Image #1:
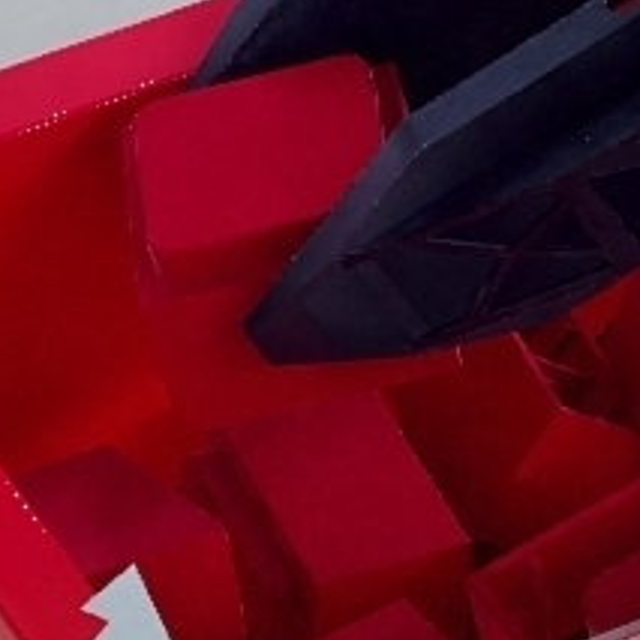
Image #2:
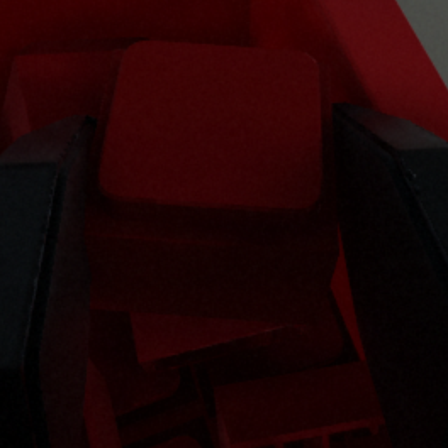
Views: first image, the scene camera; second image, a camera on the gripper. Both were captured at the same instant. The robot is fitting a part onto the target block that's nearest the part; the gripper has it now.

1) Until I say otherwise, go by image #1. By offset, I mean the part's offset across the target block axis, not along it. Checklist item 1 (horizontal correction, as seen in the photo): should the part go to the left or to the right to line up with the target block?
Right
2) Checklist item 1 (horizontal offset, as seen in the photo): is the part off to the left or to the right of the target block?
Left
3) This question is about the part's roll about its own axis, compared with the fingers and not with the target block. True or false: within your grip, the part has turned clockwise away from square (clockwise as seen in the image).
True
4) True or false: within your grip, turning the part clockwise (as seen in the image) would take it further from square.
True
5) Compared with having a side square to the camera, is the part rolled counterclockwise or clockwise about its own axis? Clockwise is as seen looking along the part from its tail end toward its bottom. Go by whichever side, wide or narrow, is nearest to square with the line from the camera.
Clockwise
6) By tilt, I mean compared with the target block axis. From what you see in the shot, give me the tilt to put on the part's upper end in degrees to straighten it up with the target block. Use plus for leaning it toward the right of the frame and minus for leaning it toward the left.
14°
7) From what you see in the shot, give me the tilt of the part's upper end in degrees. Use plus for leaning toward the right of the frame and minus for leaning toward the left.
-14°
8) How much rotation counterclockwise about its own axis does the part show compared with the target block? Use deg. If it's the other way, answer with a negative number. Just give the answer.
-17
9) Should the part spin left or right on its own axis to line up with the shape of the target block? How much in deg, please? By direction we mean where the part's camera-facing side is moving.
17 degrees right
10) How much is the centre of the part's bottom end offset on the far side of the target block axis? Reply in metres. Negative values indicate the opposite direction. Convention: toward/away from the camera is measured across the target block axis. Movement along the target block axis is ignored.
-0.0005
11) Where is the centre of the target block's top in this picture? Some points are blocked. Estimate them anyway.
(338, 473)
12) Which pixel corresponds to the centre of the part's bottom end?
(308, 311)
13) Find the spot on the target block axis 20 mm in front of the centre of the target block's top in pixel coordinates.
(341, 341)
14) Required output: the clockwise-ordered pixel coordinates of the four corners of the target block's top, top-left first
(205, 406), (361, 363), (473, 542), (313, 587)
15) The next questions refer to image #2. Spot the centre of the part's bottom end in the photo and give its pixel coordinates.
(210, 219)
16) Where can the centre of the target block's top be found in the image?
(215, 285)
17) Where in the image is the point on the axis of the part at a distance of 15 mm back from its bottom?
(213, 157)
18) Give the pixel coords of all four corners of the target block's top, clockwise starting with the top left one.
(118, 254), (286, 214), (317, 318), (137, 364)
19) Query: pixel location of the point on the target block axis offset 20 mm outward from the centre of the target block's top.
(210, 253)
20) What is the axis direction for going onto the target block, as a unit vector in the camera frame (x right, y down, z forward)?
[0.03, 0.48, 0.87]
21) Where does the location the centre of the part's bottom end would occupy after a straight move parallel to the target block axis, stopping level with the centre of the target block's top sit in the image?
(216, 264)
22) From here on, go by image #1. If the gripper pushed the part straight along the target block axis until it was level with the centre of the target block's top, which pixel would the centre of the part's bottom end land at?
(305, 476)
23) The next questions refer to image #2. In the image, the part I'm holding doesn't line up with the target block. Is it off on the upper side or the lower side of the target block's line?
upper
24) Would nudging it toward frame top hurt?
Yes
